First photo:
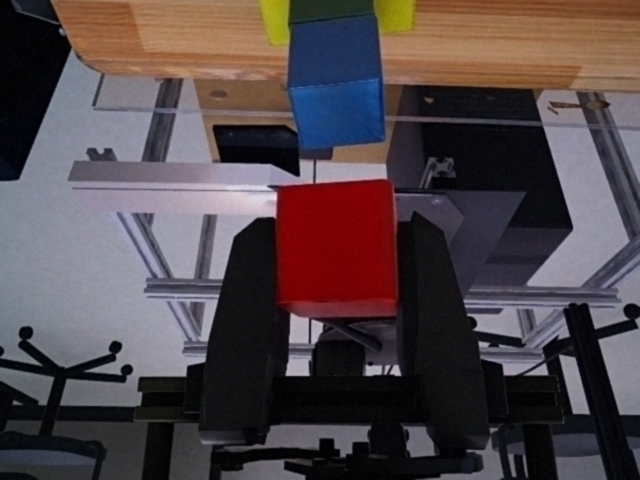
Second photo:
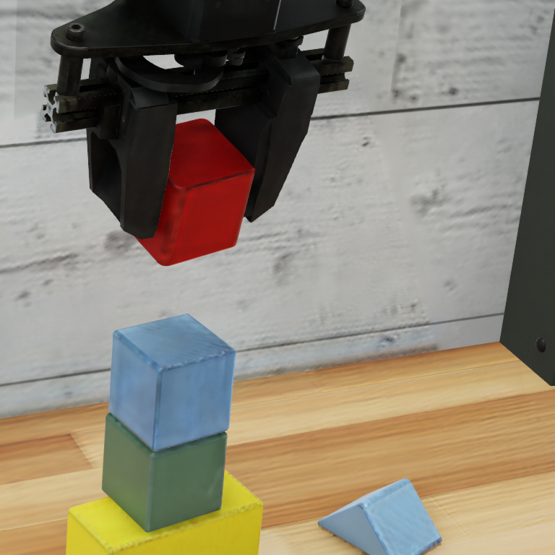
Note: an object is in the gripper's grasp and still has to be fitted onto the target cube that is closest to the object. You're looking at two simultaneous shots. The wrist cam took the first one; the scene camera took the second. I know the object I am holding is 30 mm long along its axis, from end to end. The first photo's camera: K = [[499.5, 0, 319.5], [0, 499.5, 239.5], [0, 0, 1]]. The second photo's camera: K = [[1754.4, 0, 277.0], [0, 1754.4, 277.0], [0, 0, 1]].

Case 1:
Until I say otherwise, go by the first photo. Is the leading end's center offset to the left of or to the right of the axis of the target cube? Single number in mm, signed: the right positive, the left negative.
+0.2
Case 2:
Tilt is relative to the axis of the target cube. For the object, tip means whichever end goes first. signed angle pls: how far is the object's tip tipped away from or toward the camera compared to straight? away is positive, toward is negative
-15°
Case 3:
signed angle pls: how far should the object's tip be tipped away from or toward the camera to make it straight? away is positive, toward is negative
+15°
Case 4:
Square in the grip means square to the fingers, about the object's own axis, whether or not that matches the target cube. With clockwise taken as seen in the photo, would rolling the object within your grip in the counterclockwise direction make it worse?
Yes
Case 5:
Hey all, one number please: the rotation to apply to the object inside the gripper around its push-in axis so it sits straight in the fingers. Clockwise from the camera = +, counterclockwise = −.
6°
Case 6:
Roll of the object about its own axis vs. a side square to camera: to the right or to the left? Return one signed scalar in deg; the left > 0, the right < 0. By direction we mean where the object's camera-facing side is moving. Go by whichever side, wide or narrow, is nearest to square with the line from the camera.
+8
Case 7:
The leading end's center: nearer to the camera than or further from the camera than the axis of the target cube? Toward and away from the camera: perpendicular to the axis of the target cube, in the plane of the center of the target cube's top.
Nearer
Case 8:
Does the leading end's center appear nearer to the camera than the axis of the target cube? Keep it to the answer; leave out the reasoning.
Yes
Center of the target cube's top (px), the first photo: (338, 117)
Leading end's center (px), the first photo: (340, 201)
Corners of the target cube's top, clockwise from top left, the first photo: (285, 87), (383, 77), (386, 144), (301, 151)
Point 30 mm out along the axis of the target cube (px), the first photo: (339, 193)
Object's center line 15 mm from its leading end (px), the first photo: (341, 254)
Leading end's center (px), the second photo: (175, 229)
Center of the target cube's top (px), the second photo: (174, 339)
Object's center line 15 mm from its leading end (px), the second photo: (184, 191)
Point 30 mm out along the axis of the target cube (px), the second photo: (180, 253)
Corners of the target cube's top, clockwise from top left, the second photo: (111, 329), (188, 311), (238, 349), (159, 369)
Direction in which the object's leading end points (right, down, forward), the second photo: [-0.21, 0.75, 0.62]
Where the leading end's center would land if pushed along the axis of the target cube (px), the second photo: (168, 332)
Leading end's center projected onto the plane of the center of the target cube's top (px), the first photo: (339, 106)
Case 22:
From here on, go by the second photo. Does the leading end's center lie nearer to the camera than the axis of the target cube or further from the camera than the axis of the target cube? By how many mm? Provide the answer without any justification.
4.3 mm further
